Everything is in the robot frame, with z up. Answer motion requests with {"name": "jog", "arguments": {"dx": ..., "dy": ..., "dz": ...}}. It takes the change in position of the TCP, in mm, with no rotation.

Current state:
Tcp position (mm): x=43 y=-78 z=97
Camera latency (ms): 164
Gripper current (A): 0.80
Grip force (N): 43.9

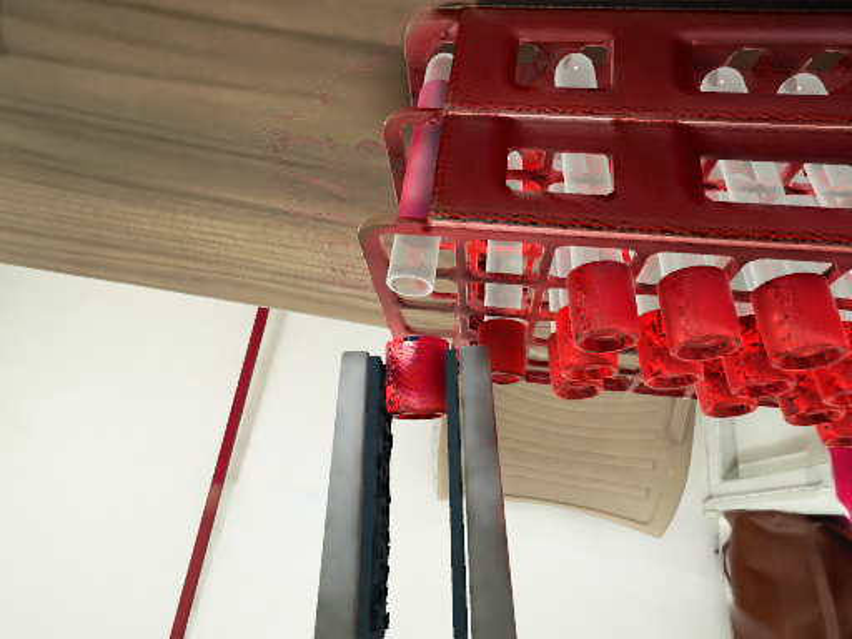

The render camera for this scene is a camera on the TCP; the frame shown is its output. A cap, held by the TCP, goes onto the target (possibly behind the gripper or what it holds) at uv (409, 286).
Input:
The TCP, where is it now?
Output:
x=43 y=-78 z=97
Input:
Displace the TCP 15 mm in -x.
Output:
{"name": "jog", "arguments": {"dx": -15, "dy": 0, "dz": 0}}
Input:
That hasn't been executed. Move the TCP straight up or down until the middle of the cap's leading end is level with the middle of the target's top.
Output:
{"name": "jog", "arguments": {"dx": 0, "dy": 0, "dz": -14}}
